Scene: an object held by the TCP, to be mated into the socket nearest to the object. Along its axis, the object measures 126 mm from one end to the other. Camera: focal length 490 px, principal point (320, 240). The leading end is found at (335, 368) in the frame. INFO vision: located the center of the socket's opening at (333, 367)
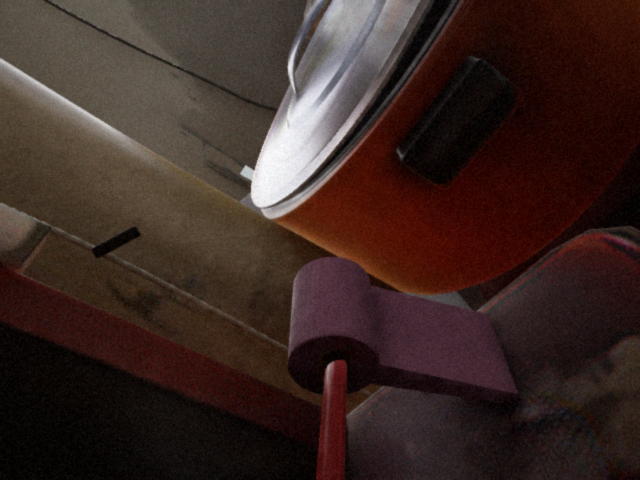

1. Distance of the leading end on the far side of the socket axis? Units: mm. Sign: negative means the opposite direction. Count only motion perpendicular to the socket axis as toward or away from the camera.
-10.7

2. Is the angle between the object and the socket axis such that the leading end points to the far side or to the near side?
near side

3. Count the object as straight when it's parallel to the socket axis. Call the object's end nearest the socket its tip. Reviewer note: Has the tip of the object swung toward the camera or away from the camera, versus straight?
The tip has swung 7.1° toward the camera.

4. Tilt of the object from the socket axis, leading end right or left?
right

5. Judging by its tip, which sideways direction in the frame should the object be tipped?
Left
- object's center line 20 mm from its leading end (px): (332, 425)
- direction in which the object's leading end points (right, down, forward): [0.06, -0.68, 0.73]
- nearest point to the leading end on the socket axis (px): (334, 388)
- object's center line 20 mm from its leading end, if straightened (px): (337, 421)
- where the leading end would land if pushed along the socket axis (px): (335, 347)
